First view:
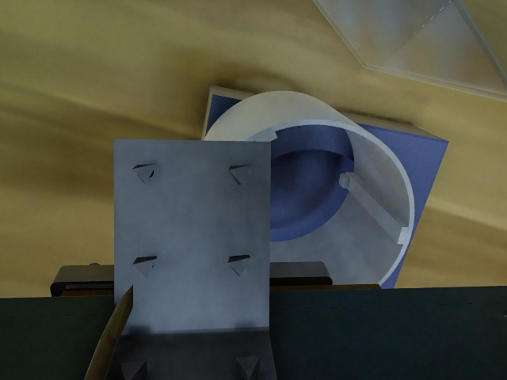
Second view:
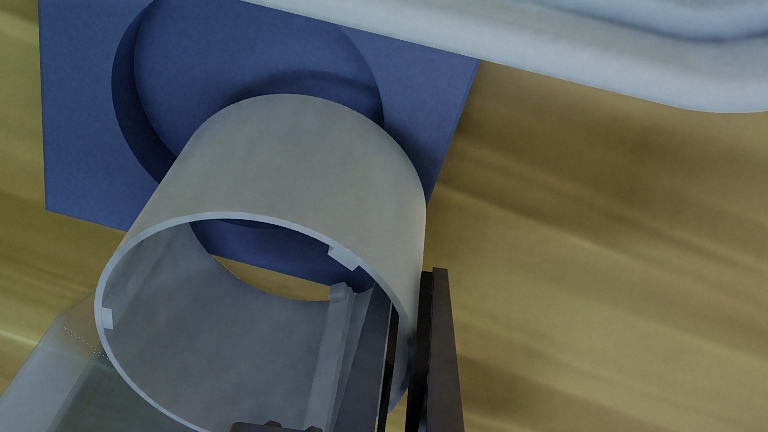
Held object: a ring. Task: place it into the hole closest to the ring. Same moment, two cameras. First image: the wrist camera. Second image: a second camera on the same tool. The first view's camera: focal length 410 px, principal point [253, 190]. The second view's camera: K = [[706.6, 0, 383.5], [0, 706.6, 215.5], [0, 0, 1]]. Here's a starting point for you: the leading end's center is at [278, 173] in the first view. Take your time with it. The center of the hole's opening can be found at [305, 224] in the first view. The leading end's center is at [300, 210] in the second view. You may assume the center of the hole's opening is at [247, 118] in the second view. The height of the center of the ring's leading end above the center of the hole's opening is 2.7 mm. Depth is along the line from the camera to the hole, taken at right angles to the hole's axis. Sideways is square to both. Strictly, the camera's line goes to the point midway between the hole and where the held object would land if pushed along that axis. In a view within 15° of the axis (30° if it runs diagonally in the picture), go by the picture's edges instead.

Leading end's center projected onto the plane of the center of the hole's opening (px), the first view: [277, 171]
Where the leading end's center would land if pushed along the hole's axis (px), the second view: [301, 205]
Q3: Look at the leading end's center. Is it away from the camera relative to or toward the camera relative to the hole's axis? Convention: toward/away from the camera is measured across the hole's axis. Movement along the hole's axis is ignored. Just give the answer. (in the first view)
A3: Toward
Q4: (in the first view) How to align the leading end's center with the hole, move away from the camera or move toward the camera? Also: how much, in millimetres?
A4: Away, 34.7 mm
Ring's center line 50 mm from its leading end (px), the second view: [265, 313]
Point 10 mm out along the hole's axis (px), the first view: [310, 232]
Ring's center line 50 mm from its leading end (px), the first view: [299, 216]
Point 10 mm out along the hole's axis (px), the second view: [238, 134]
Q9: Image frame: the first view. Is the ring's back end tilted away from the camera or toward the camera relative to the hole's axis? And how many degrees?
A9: Away, 1°
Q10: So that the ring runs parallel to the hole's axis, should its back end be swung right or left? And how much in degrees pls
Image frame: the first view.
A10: Right, 1°
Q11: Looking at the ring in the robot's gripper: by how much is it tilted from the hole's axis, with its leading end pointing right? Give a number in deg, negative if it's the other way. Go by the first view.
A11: 1
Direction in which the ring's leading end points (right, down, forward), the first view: [-0.10, -0.37, 0.92]
